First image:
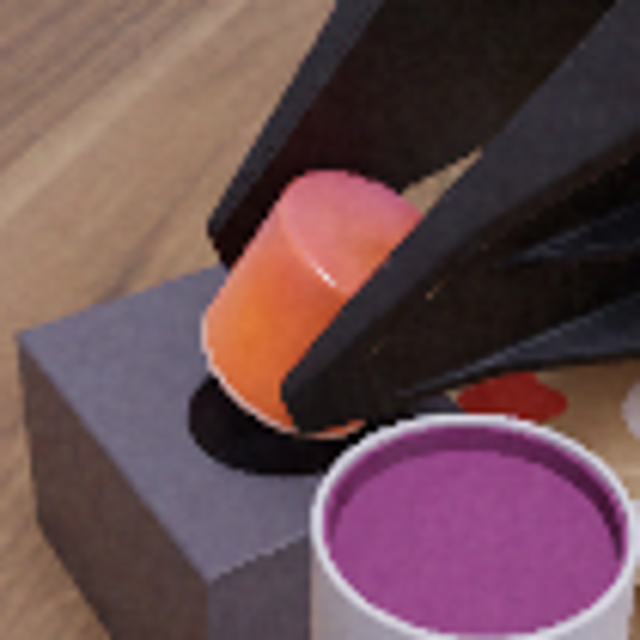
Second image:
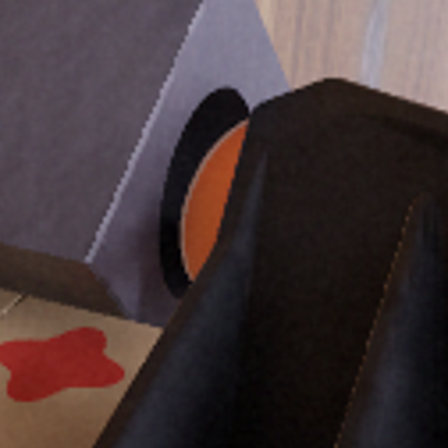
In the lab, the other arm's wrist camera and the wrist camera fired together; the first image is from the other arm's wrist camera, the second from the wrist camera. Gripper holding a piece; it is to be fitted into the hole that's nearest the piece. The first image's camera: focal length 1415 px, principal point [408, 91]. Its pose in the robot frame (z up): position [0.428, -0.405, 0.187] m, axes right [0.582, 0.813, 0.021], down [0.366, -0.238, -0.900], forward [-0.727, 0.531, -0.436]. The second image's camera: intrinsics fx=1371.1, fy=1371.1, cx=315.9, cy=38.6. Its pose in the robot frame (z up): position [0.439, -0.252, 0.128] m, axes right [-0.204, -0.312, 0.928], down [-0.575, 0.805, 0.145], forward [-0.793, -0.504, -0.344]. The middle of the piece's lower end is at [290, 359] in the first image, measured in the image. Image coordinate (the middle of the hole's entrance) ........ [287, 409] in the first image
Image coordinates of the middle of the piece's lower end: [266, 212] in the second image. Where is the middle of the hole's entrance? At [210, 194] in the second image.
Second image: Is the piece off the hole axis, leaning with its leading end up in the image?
Yes
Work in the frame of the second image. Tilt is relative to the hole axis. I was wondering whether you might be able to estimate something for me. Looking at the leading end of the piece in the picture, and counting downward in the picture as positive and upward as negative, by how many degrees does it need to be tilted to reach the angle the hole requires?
+8°
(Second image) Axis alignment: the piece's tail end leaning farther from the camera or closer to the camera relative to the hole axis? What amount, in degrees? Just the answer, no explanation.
Closer, 28 deg
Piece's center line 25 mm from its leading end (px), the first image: [373, 239]
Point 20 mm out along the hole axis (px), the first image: [285, 293]
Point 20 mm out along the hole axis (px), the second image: [352, 223]
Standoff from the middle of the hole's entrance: 8 mm
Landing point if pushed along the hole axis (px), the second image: [209, 200]
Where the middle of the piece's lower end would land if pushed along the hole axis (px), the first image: [290, 406]
